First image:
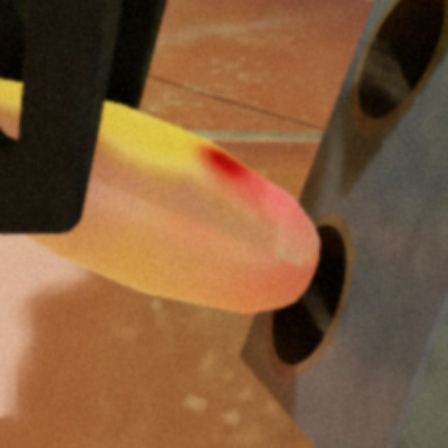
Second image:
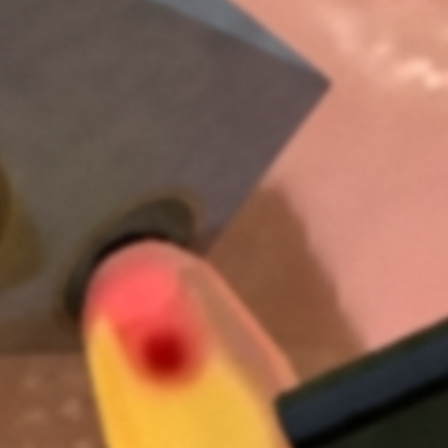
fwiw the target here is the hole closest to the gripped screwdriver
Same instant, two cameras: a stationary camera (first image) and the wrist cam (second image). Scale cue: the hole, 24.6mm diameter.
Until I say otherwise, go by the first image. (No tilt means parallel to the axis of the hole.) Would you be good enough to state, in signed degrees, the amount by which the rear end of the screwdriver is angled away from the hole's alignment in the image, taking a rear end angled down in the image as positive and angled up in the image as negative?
-4°

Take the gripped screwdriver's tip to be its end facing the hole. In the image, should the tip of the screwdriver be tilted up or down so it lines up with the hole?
up

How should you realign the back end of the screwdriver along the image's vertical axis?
Tilt it down

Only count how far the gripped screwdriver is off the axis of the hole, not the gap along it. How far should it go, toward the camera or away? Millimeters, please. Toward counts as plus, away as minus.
-2.4 mm

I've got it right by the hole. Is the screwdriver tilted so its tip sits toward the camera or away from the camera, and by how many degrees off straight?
Tip toward the camera, 17°

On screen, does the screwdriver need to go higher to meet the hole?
No

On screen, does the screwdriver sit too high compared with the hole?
Yes

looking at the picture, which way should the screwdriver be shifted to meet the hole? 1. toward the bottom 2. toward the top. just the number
1
